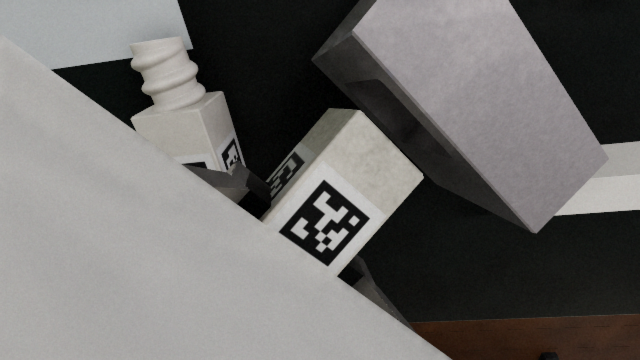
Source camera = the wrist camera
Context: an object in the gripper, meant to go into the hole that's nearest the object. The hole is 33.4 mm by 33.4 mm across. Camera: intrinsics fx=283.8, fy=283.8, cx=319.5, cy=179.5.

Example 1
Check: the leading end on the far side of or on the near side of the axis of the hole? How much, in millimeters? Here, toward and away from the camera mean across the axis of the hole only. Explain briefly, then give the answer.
Leading end at (373, 138), hole at (392, 117)
Gap along the axis ≈ 9.1 mm
Pushed straight in, it lands at (391, 117)
Its miss has a component of 0.4 px to the far side
Scale that way ≈ 0.74 px/mm
Offset = 0.4 / 0.74 = 0.5 mm
Answer: 0.5 mm to the far side
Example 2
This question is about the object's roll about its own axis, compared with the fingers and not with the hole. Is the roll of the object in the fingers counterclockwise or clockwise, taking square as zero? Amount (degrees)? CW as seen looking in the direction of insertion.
1° clockwise
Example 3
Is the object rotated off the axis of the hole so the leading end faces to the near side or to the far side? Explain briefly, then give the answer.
If it were straight, the object would be seen about 82° from end-on
It's seen about 79° from end-on
Its rear end leans 82 - 79 = 3° to the near side, so its leading end points to the far side
Answer: Far side
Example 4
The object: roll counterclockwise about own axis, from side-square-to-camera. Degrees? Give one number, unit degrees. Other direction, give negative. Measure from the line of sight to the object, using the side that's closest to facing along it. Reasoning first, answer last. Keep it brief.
Across its leading end, its midline runs from (342, 107) to (401, 166)
Square to the camera, that would run from (339, 109) to (408, 167)
So it's rolled about 23° clockwise
Answer: -23
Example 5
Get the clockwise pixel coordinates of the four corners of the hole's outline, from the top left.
(342, 83), (378, 78), (454, 159), (401, 142)
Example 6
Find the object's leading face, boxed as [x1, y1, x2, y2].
[329, 106, 426, 176]
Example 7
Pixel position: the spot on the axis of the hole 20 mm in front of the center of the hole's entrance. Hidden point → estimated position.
(352, 163)
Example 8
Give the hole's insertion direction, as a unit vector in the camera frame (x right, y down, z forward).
[0.65, -0.75, -0.09]
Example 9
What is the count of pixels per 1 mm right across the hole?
3.0
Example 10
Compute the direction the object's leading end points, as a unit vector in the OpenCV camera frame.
[0.65, -0.76, -0.04]
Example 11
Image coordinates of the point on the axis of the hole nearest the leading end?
(374, 138)
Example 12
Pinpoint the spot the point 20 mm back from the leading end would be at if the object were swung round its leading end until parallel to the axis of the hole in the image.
(334, 183)
